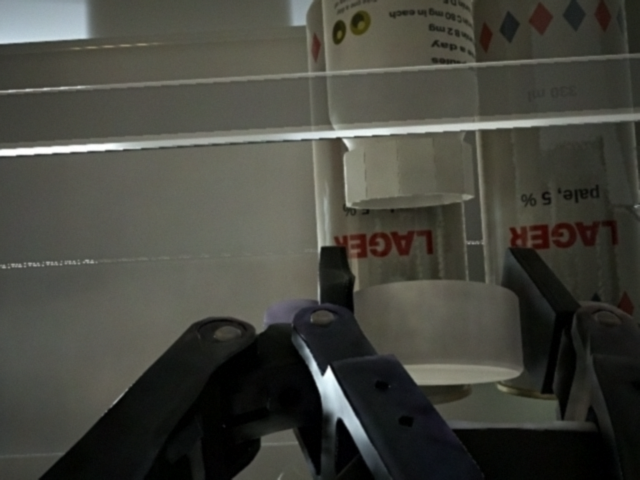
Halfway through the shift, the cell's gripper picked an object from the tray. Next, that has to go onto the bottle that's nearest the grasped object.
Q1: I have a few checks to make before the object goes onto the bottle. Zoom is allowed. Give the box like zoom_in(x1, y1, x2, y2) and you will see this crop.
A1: zoom_in(220, 90, 550, 420)
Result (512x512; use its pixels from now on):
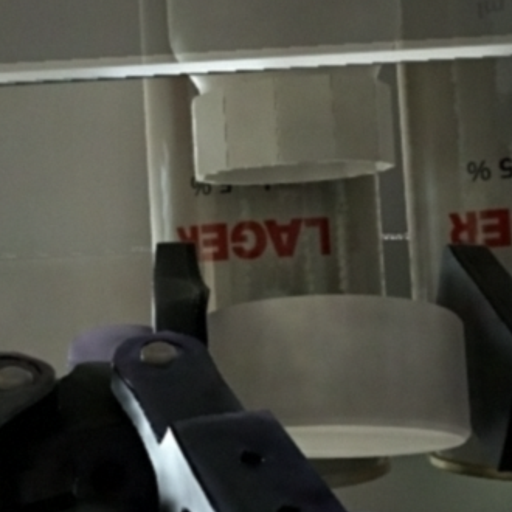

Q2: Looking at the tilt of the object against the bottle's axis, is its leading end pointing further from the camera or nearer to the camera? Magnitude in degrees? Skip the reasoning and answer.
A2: further, 17 deg
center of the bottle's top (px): (293, 174)
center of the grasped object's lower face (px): (322, 329)
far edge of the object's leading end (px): (322, 356)
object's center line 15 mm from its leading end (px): (326, 421)
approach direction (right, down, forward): [-0.05, -1.00, 0.04]
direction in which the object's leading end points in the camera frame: [0.01, -0.95, 0.32]
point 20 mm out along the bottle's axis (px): (299, 278)
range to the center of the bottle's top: 19.1 cm
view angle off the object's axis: 77 deg
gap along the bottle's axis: 28.3 mm
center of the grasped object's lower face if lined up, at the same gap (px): (301, 321)
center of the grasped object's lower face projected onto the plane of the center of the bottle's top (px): (312, 158)
